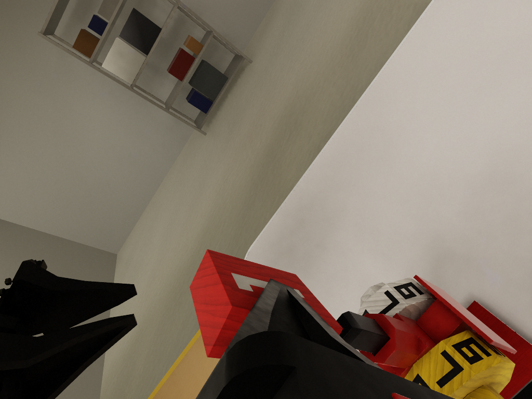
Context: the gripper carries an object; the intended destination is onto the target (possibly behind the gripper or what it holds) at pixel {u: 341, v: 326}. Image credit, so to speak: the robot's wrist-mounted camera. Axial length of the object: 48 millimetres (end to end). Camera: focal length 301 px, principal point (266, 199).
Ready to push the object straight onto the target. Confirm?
No. Swing the object's back end 3° toward the top of the picture and 7° to the near side, pivoting on its leading end. Turn it 13° clockwise, as seen from its back end. Then guide it straight on.
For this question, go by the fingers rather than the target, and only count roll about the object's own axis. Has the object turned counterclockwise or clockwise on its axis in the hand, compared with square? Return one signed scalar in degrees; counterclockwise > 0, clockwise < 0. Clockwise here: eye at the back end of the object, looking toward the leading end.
10
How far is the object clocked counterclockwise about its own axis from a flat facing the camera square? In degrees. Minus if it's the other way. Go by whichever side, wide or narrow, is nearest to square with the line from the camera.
-30
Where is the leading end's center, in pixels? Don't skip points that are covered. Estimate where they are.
(306, 316)
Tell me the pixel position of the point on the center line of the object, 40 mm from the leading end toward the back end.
(226, 299)
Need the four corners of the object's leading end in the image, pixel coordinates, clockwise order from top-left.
(295, 274), (343, 328), (321, 370), (279, 306)
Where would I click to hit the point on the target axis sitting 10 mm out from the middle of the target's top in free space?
(328, 322)
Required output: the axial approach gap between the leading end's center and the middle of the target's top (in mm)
24.7 mm
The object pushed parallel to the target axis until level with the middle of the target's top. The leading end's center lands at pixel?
(341, 326)
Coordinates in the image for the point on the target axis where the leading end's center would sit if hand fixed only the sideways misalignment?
(306, 316)
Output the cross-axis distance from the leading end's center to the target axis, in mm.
0.1 mm
